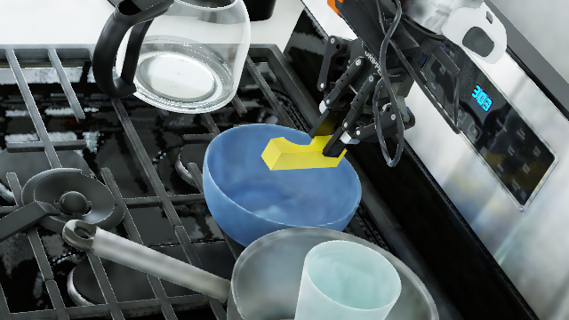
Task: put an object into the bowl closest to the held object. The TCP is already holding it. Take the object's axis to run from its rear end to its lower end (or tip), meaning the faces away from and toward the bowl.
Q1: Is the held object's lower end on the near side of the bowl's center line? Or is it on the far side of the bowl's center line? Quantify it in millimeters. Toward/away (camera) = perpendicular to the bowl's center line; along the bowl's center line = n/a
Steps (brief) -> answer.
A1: Lower end at x=298, y=160, bowl at x=284, y=173
Gap along the axis ≈ 14.5 mm
Pushed straight in, it lands at x=295, y=171
Its miss has a component of 4.9 px to the far side
Scale that way ≈ 0.56 px/mm
Offset = 4.9 / 0.56 = 8.8 mm
Final answer: far side, 8.8 mm
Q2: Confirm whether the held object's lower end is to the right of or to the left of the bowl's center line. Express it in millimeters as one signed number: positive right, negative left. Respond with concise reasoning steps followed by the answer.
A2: Lower end at x=298, y=160, bowl at x=284, y=173
Gap along the axis ≈ 14.5 mm
Pushed straight in, it lands at x=295, y=171
Its miss has a component of 9.9 px right
Scale that way ≈ 0.96 px/mm
Offset = 9.9 / 0.96 = 10.3 mm
Final answer: 10.3
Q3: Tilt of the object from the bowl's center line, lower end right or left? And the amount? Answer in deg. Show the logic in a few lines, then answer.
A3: Lower end at x=298, y=160
20 mm back along its center line: x=307, y=146
If it were straight, that would be at x=303, y=145
The difference has a component of 3.6 px right
At about 0.97 px/mm, that's 3.6 / 0.97 = 3.7 mm
Its rear end leans asin(3.7 / 20) = 11° that way, so its lower end points left
Final answer: left, 11°
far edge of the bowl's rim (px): x=298, y=131
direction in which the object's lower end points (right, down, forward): [-0.43, 0.72, 0.55]
